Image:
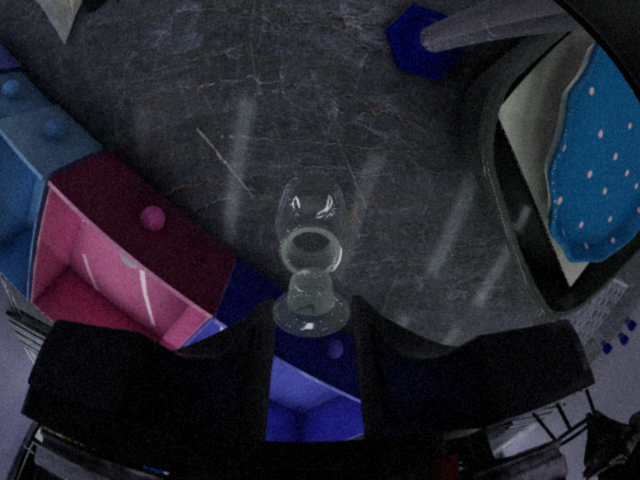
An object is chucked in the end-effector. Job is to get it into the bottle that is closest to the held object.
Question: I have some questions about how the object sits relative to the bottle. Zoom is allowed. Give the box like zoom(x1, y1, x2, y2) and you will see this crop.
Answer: zoom(240, 210, 370, 340)
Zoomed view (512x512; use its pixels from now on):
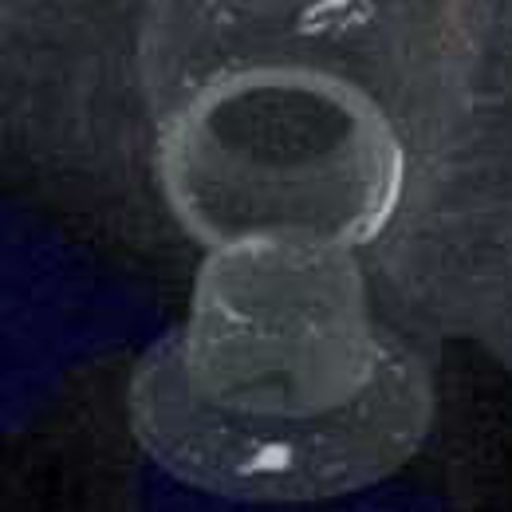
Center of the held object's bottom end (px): (279, 283)
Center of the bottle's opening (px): (279, 171)
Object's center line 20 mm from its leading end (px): (280, 398)
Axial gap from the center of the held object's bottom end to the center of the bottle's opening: 4 mm
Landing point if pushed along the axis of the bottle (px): (279, 265)
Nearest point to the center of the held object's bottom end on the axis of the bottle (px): (279, 188)
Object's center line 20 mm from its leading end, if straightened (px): (277, 380)
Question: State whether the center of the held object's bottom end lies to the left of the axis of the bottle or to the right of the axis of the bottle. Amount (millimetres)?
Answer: 0 mm
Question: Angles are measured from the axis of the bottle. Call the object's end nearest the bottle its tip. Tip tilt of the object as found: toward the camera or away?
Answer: As found, the tip is tilted 9° toward the camera.
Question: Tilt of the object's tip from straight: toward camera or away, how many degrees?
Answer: Toward, 9°
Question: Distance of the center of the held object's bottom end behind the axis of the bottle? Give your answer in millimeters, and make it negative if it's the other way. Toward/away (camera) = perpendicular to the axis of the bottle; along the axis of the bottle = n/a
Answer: 15
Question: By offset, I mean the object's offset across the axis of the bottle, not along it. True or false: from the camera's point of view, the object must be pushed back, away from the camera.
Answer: False
